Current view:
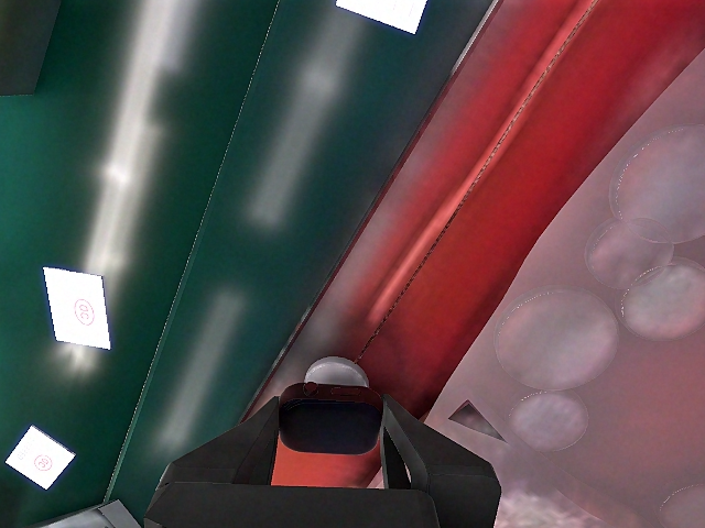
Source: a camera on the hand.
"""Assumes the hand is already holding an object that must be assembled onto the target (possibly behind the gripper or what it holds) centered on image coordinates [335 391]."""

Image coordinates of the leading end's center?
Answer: (330, 407)
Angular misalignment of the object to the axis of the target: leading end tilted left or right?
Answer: Left
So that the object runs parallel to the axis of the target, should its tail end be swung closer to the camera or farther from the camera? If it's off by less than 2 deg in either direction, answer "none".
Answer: Closer
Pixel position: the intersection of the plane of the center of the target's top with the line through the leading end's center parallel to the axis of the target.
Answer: (334, 394)
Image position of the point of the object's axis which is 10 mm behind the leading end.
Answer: (329, 428)
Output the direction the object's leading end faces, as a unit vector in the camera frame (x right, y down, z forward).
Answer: [0.02, -0.60, 0.80]
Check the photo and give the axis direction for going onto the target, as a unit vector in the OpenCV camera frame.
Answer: [0.13, -0.38, 0.92]
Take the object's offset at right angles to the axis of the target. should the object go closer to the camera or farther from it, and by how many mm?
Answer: closer to the camera, 1.7 mm
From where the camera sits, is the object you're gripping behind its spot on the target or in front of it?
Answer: Behind
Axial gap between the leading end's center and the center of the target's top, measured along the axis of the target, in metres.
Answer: 0.0094 m
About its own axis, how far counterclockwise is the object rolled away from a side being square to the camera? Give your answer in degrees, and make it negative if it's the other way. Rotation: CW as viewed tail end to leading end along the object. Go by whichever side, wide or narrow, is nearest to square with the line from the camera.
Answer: 0
